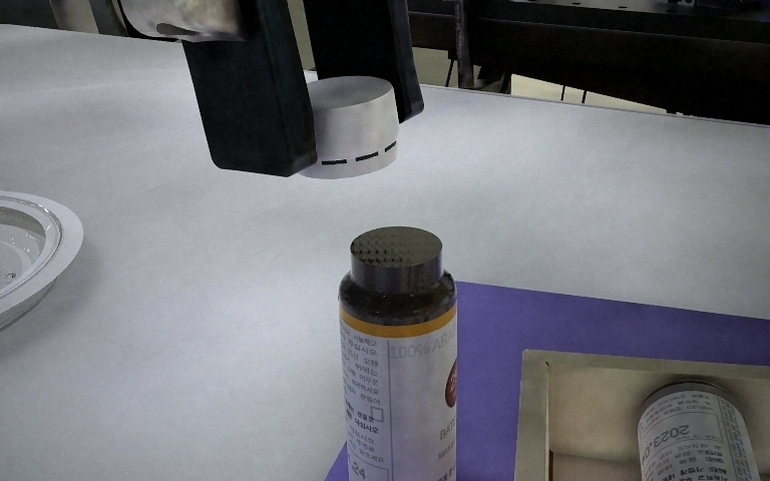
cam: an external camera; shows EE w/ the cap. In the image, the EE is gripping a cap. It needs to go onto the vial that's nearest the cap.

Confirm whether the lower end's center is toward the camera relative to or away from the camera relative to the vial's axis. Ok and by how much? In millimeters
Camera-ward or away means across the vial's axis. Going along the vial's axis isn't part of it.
away, 3.5 mm
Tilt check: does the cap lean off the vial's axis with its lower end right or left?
right
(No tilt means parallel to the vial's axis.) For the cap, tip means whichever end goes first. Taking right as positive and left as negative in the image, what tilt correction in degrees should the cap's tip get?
-4°
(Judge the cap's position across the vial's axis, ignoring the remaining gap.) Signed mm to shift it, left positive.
-9.1 mm
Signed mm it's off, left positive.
9.1 mm
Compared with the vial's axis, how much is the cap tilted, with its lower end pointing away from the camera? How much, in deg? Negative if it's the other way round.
-1
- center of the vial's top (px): (396, 245)
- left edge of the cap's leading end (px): (291, 165)
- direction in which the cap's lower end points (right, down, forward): [0.11, 0.90, 0.43]
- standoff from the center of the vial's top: 17.3 mm
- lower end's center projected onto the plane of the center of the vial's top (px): (350, 240)
